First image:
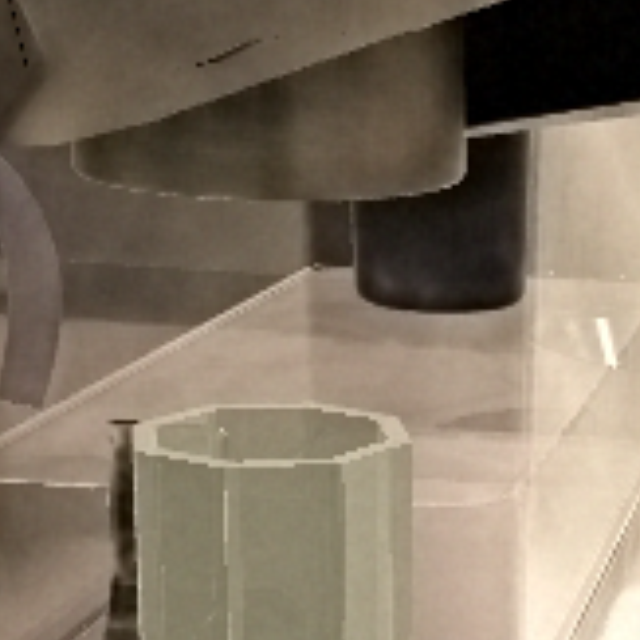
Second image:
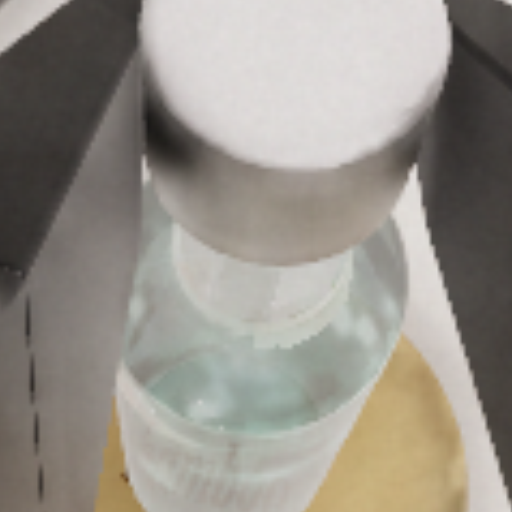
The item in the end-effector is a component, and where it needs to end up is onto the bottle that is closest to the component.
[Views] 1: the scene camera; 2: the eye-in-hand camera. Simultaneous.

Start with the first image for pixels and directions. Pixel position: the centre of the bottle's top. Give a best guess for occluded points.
(271, 432)
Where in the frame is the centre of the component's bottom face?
(273, 172)
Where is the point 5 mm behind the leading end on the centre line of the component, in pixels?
(271, 89)
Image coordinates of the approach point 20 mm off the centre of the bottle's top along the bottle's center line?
(265, 118)
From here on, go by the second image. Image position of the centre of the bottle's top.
(274, 187)
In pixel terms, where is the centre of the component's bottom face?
(278, 141)
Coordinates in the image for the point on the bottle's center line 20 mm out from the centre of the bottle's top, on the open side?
(291, 95)
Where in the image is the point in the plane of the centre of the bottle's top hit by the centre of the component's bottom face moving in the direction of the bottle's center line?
(266, 214)
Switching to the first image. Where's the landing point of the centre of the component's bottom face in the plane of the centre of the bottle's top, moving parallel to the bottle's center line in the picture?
(278, 444)
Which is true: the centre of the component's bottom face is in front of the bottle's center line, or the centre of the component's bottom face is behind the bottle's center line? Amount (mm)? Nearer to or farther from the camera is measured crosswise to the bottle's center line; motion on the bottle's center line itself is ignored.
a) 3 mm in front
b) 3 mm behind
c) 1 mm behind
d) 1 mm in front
a
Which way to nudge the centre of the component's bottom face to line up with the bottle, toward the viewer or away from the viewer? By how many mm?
away, 3 mm
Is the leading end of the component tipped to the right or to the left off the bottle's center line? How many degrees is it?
0°
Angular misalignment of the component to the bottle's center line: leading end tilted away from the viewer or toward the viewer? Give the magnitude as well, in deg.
away, 1°
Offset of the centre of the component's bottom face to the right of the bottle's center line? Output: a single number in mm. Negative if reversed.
0
